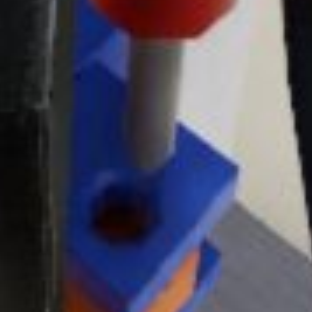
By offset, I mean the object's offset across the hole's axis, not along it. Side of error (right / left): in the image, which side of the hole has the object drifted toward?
Right
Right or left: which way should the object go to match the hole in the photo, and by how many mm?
Left, 2.7 mm
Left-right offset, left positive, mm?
-2.7 mm
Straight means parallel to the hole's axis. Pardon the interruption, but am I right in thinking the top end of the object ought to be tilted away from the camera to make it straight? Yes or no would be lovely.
No
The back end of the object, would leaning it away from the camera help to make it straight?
No
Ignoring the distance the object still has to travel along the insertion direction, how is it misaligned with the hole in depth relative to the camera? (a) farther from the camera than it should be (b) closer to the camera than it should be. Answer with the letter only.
a
